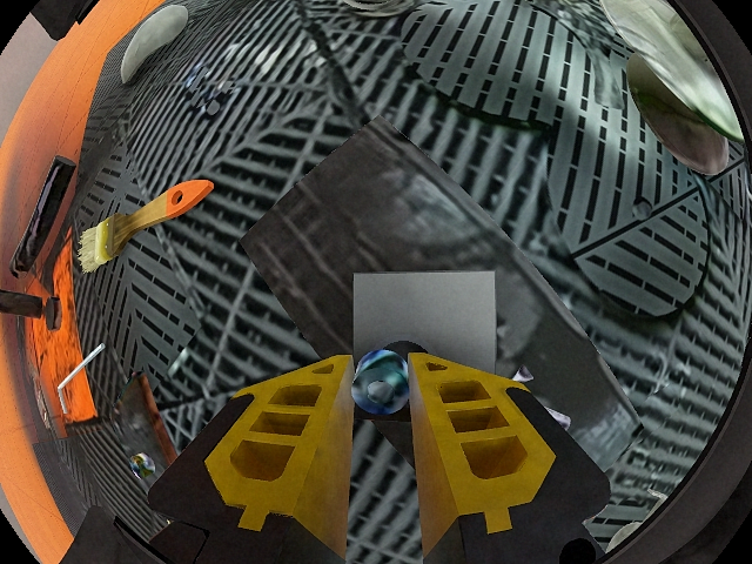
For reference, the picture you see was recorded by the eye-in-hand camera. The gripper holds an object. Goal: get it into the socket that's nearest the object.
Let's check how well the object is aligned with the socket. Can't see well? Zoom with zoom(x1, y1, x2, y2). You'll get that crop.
zoom(290, 270, 470, 450)
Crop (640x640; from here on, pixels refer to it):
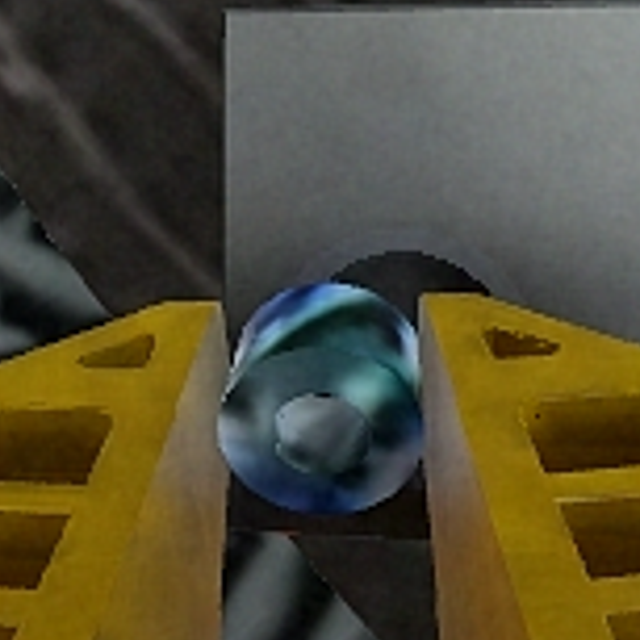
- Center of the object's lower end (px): (330, 359)
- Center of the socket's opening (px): (402, 360)
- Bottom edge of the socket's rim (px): (401, 466)
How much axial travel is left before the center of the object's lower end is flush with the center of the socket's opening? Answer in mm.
Unclear from nearly end-on: roughly 2 to 14 mm. A look from the side would settle it.
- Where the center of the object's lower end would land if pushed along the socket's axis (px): (342, 344)
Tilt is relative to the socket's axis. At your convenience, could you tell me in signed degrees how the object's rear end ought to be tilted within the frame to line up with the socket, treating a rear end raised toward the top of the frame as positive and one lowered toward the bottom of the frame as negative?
+19°
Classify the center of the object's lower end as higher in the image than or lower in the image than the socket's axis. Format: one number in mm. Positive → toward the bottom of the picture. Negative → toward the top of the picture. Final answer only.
-1.7
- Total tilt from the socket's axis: 20°
